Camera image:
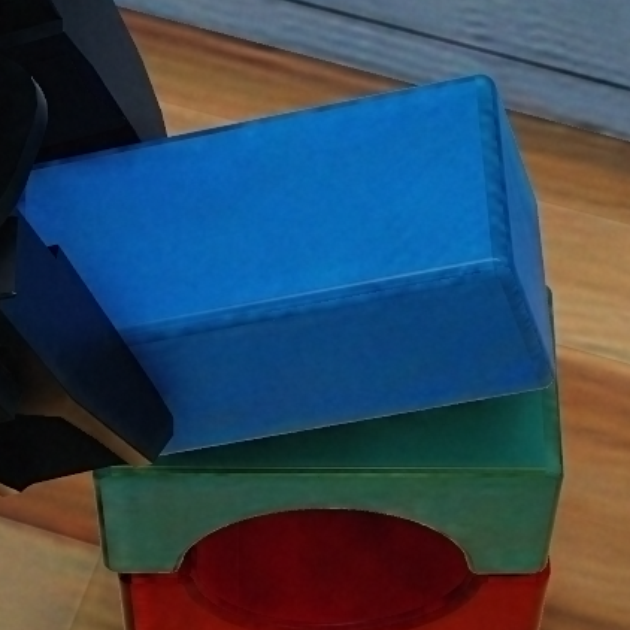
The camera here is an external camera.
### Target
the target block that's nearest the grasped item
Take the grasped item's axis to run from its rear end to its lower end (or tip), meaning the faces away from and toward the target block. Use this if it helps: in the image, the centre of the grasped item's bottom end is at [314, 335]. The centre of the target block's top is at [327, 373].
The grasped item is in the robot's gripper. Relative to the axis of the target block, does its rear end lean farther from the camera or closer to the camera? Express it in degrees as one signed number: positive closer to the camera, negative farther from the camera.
1

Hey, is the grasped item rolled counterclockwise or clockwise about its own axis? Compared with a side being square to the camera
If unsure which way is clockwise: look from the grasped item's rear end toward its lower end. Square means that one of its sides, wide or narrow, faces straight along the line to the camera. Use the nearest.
clockwise

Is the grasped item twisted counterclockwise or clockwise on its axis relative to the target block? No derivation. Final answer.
counterclockwise

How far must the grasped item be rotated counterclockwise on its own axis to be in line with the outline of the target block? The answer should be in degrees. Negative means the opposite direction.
-2

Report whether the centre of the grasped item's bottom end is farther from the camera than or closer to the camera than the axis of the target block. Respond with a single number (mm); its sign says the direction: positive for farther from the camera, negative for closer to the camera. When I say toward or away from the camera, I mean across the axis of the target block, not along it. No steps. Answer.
-1.0

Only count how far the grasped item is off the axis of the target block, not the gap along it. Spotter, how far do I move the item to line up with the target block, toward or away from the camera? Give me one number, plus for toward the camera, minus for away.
-1.0 mm

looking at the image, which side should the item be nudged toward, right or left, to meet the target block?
right

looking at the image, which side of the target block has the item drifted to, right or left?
left

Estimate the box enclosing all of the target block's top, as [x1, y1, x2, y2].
[92, 276, 565, 475]

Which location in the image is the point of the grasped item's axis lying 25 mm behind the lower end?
[258, 229]

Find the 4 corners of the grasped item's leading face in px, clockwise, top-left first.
[91, 284], [537, 198], [559, 391], [90, 472]

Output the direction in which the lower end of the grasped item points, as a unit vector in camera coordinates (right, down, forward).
[0.29, 0.51, 0.81]

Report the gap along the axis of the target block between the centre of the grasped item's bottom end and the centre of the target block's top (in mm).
10.9 mm

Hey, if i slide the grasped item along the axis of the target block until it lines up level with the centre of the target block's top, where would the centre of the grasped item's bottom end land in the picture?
[313, 379]

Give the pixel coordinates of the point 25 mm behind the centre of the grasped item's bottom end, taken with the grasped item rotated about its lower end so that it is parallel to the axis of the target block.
[318, 223]
